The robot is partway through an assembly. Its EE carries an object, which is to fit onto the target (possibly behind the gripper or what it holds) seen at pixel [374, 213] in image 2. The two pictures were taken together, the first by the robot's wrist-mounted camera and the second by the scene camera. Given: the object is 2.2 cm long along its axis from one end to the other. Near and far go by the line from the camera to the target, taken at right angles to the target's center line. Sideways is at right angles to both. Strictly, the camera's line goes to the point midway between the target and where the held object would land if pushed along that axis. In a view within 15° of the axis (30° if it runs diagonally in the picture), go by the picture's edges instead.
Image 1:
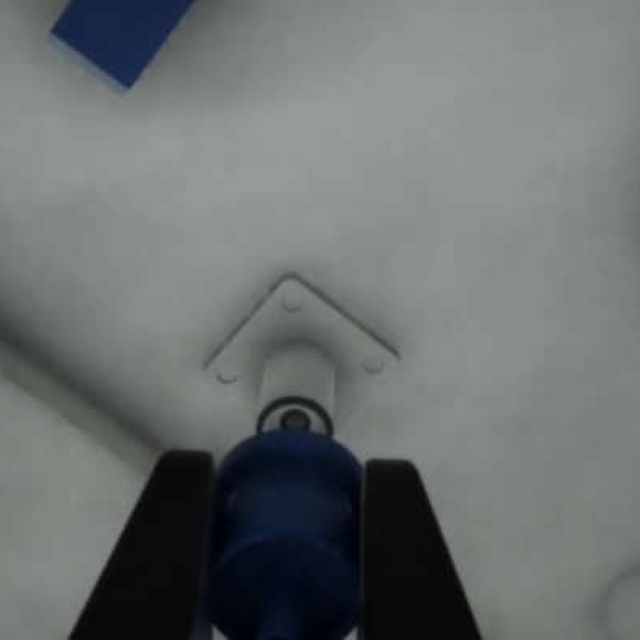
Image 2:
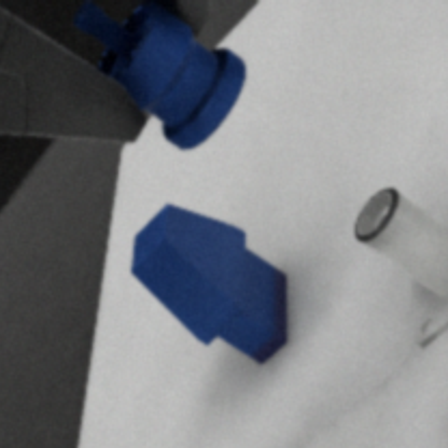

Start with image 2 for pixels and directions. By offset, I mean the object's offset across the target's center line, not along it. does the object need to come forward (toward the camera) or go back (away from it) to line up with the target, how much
forward, 7.6 mm
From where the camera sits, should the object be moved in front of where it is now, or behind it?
in front
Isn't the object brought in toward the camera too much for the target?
No
